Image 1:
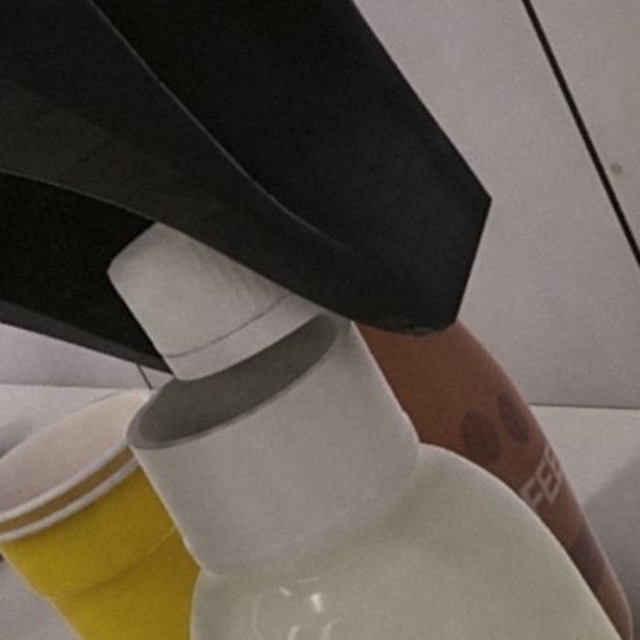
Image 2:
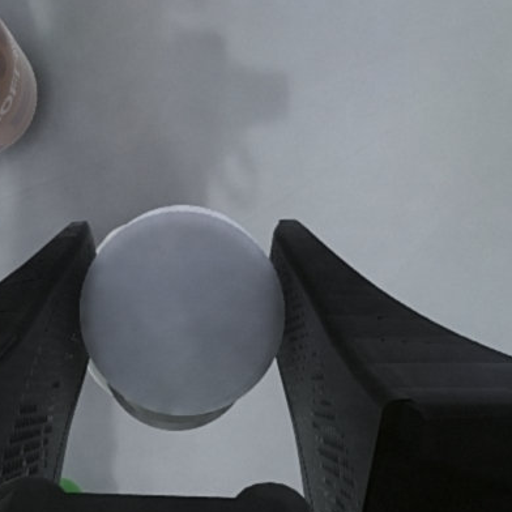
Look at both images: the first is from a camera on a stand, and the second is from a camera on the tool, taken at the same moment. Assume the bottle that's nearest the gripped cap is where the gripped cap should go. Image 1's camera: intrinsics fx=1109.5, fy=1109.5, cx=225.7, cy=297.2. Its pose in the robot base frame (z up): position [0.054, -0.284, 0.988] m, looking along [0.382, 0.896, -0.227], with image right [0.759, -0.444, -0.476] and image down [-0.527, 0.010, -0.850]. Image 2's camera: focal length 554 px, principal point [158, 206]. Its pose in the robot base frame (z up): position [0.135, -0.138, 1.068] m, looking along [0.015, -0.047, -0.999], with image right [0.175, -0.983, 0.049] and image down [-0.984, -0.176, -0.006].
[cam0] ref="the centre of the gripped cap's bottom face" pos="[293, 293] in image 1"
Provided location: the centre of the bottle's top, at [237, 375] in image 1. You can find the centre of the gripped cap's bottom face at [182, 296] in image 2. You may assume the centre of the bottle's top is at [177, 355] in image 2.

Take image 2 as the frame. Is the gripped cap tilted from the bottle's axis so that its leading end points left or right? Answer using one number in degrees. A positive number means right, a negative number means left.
+6
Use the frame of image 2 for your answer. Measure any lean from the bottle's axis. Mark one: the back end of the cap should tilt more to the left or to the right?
right
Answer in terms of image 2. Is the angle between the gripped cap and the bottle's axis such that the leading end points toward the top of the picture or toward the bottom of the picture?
up
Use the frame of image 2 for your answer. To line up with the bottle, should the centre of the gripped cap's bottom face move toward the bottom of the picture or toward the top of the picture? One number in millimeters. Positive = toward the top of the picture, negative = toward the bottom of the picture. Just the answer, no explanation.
-13.8
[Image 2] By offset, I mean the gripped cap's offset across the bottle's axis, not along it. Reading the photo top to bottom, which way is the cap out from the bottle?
Toward the top
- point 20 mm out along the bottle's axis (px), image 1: [162, 243]
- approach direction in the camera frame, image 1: [0.48, 0.85, 0.23]
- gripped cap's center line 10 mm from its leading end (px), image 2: [181, 306]
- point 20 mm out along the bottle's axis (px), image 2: [186, 384]
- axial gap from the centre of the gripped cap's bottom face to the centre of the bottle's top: 4.1 mm
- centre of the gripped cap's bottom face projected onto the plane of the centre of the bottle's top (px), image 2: [180, 293]
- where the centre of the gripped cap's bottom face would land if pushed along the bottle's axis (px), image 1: [307, 318]
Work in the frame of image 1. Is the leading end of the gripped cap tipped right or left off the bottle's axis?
right
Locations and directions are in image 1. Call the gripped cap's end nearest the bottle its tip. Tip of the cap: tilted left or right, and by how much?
Right by 6°
